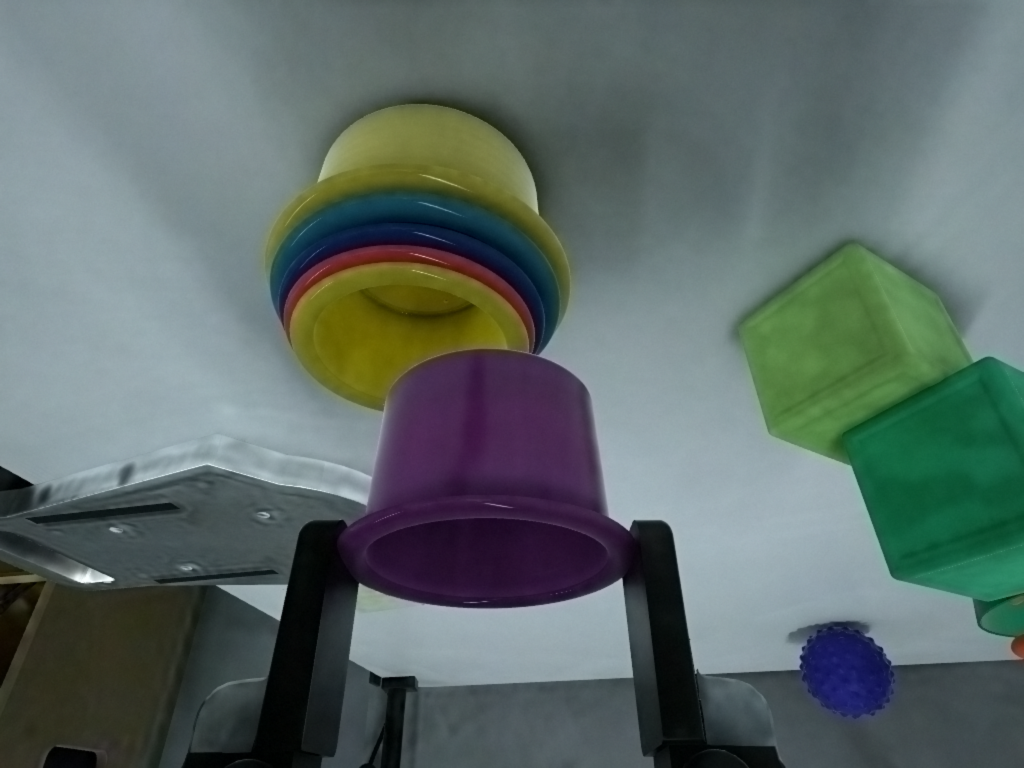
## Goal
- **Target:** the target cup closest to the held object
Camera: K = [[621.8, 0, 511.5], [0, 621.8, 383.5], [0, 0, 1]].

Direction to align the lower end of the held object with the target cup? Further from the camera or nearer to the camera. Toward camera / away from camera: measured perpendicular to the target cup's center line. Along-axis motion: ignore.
further

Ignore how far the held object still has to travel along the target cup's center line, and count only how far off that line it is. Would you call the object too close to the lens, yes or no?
Yes

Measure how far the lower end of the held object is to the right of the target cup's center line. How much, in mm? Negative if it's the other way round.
20.6

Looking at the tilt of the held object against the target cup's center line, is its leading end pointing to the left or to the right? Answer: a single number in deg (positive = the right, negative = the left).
0

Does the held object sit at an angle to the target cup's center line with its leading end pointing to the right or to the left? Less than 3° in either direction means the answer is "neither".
neither
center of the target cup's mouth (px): (411, 355)
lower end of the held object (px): (489, 404)
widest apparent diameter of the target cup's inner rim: 200 px
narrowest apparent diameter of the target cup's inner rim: 121 px
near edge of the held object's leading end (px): (499, 343)
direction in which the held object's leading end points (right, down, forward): [-0.01, -0.82, 0.58]
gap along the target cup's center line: 25.7 mm
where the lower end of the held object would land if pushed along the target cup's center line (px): (490, 322)
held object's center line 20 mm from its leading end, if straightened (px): (488, 481)
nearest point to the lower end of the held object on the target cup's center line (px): (402, 435)
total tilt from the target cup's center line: 0°
